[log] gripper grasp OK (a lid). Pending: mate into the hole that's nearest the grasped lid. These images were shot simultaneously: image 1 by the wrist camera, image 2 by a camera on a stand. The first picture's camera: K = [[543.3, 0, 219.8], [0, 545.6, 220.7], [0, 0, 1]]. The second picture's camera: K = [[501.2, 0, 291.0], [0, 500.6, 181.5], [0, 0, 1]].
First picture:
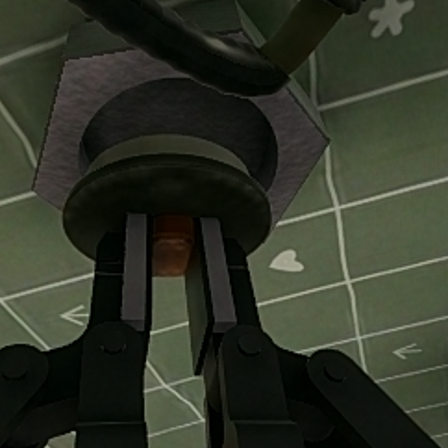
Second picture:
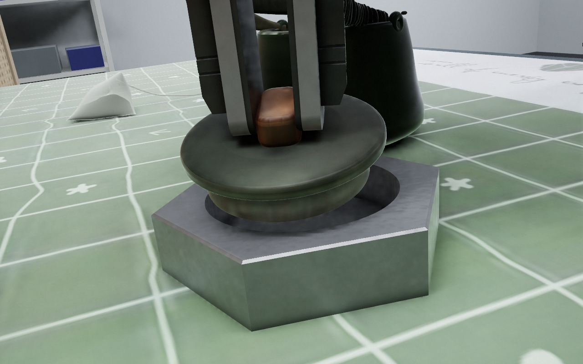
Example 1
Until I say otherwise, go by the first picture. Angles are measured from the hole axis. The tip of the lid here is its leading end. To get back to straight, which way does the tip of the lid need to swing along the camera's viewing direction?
Away from the camera
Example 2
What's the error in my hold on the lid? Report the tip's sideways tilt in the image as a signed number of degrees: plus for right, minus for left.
2°
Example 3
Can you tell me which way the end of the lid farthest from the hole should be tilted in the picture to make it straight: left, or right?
Right
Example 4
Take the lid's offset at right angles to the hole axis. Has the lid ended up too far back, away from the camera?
Yes
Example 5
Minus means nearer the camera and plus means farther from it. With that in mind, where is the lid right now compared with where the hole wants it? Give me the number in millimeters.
+2.9 mm
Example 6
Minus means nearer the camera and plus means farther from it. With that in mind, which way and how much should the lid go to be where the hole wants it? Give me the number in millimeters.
-2.9 mm
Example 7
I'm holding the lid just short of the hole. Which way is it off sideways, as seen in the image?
Left.
